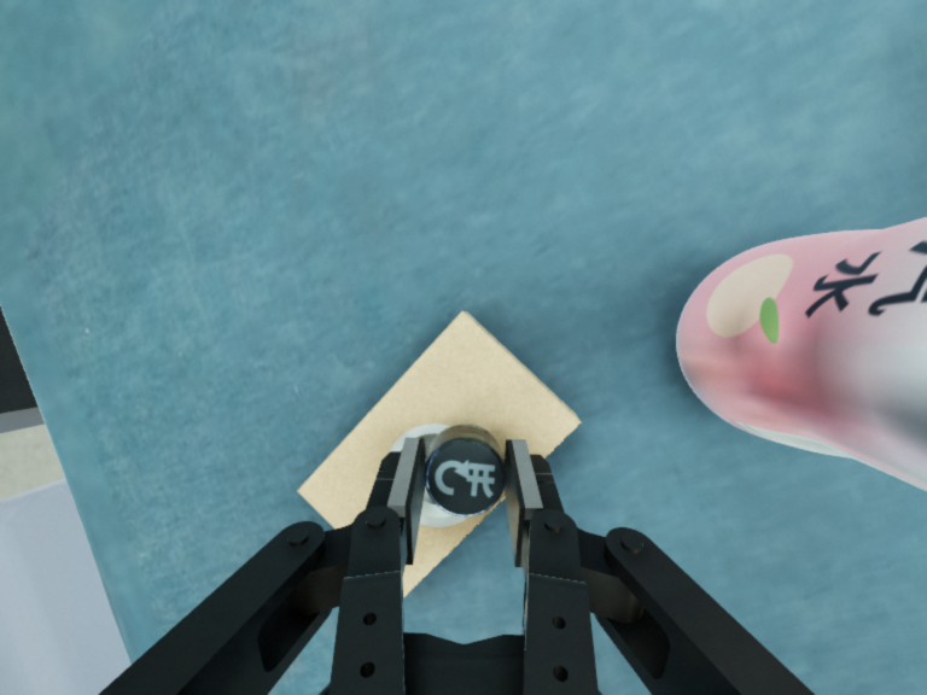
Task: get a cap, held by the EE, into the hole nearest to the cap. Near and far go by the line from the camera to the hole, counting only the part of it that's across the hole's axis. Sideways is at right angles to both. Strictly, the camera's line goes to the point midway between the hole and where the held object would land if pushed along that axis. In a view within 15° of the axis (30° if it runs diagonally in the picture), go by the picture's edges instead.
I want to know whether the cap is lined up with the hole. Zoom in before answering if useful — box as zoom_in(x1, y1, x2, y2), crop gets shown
zoom_in(330, 380, 590, 640)
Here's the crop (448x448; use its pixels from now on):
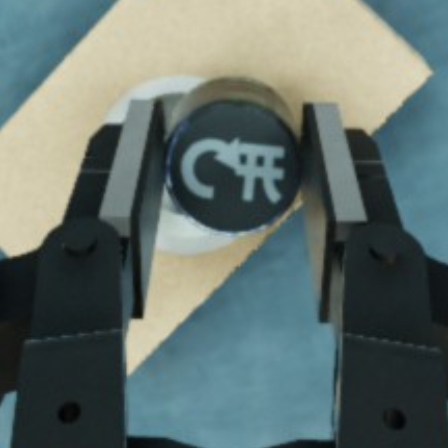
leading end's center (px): (233, 139)
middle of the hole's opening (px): (182, 165)
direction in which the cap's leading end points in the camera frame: [0.02, -0.06, 1.00]
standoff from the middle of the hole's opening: 2.9 mm
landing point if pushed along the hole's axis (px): (235, 135)
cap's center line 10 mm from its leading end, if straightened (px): (228, 154)
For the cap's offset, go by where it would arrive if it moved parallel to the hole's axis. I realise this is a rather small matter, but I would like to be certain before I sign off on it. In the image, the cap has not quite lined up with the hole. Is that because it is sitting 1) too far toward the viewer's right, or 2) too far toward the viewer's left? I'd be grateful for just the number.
1
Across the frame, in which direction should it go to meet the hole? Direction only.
left
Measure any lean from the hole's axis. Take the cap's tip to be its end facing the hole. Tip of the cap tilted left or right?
Left
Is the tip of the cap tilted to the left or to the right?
The tip is tilted to the left.
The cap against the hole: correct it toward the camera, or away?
away
